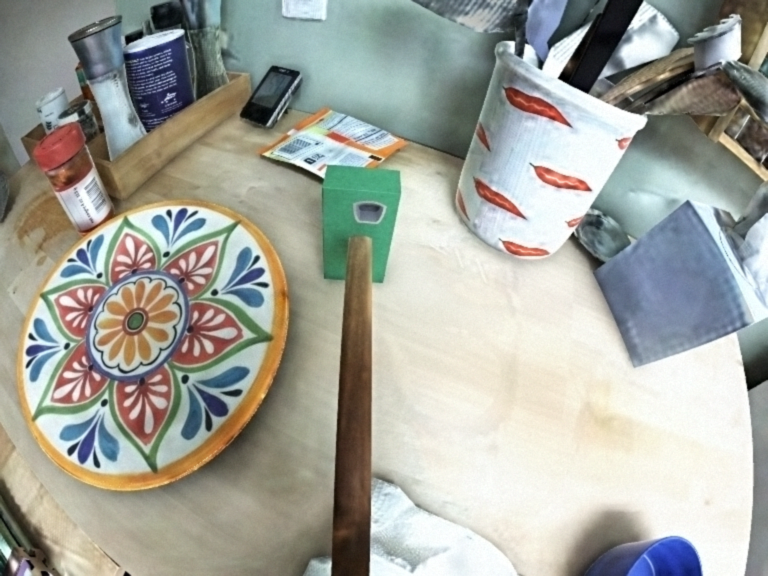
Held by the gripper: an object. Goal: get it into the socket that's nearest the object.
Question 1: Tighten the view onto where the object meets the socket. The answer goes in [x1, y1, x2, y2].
[290, 160, 450, 320]
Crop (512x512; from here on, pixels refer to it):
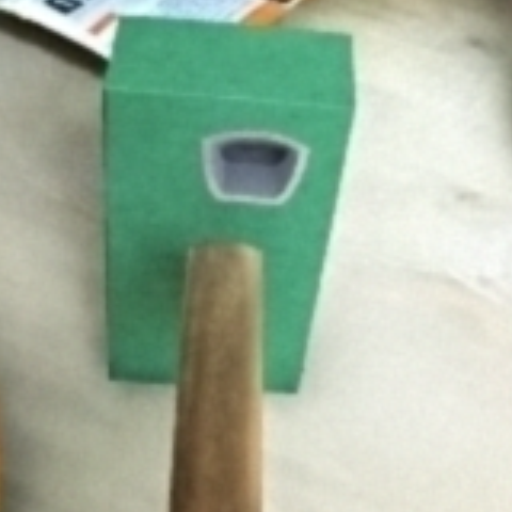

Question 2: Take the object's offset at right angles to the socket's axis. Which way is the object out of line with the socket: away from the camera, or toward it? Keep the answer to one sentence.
It is out of line away from the camera.

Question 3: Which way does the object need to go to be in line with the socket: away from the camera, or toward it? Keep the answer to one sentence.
It needs to go toward the camera.
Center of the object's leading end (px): (224,261)
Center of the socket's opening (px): (253,167)
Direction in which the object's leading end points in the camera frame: [-0.01, -0.82, 0.57]
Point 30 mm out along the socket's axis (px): (248,275)
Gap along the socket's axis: 2.0 cm
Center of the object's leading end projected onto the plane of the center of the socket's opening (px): (229,192)
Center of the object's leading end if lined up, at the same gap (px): (249,236)
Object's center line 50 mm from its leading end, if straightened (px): (211,476)
